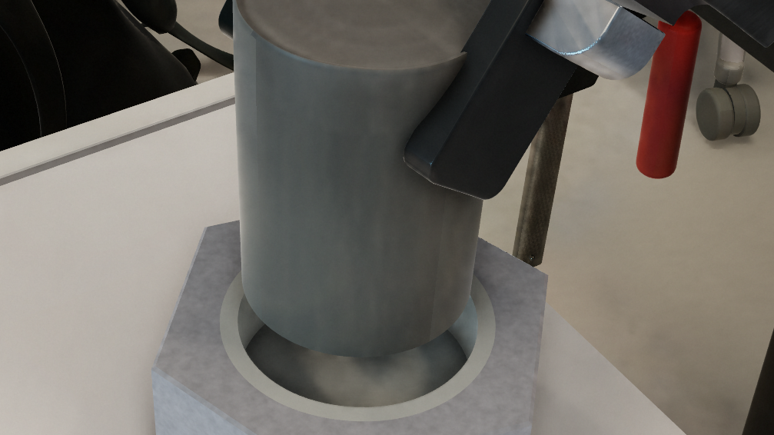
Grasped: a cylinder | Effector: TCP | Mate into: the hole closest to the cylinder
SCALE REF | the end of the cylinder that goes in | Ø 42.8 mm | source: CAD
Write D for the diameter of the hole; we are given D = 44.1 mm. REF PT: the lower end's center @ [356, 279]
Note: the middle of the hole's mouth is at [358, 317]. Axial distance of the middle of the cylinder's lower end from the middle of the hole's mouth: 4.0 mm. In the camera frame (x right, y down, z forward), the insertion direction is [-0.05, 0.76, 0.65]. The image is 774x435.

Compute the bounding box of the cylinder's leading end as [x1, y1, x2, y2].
[242, 206, 470, 360]

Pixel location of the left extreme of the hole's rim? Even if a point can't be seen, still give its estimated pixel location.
[237, 312]

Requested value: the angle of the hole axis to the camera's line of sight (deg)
46

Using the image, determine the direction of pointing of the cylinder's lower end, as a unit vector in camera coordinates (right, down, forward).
[-0.05, 0.76, 0.65]

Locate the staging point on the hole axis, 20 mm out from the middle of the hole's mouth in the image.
[362, 236]

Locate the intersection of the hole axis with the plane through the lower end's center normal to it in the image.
[359, 302]

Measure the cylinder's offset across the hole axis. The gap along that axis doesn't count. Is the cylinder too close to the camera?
No.

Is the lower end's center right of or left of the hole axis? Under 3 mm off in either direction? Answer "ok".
ok

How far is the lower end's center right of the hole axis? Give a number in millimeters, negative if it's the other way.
-0.6
